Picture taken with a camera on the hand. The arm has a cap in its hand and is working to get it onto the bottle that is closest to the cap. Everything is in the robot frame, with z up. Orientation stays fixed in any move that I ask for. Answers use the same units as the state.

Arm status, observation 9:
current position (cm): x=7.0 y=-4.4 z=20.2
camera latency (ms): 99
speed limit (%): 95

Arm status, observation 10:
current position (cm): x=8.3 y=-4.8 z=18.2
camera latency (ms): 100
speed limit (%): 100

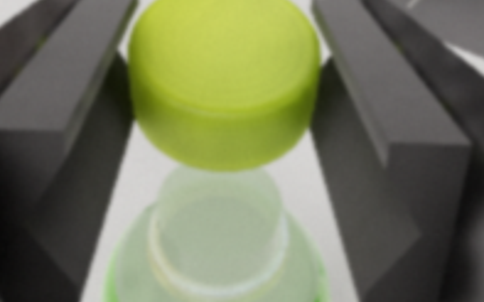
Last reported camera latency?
100 ms
